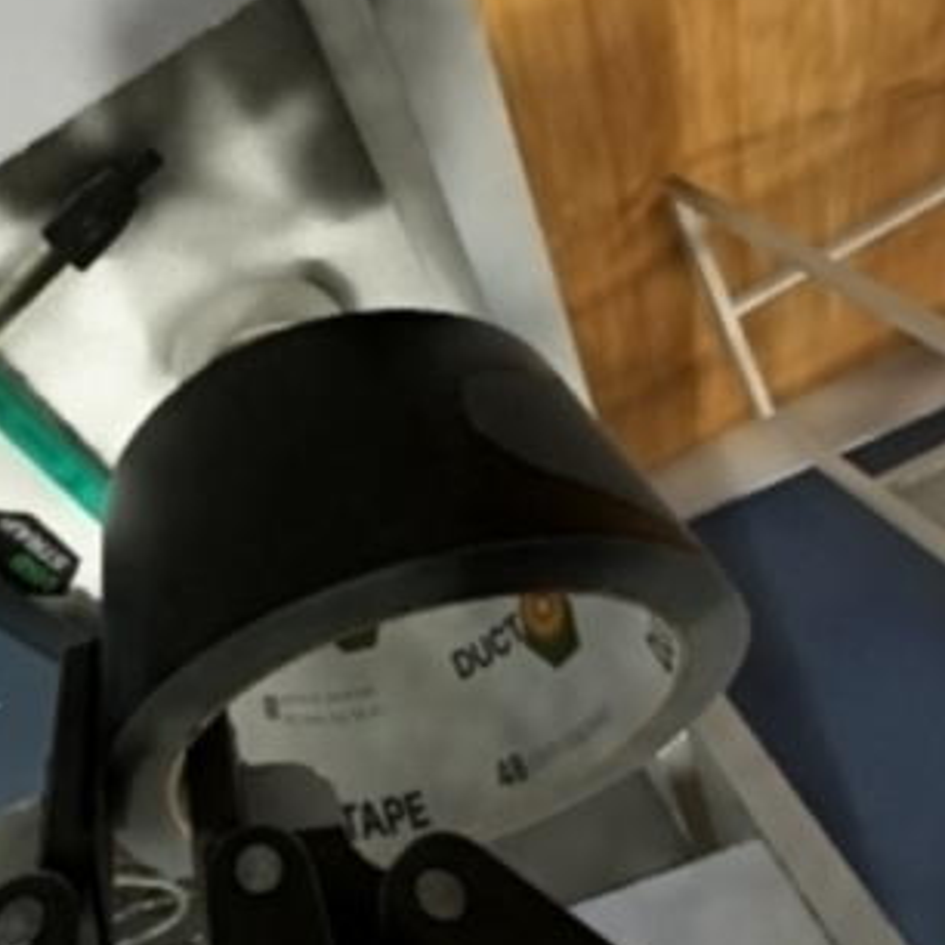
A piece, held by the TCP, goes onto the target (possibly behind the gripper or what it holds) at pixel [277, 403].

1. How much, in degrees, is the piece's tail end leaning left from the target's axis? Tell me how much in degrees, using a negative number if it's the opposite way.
1
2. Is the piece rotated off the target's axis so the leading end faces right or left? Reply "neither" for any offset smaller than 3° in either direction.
neither
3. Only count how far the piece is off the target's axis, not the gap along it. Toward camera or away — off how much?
3.4 mm toward the camera.
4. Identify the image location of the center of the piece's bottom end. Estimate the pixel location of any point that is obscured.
[344, 503]
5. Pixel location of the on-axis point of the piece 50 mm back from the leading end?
[434, 756]
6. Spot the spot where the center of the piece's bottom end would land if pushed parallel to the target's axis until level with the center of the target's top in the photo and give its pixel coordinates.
[300, 384]
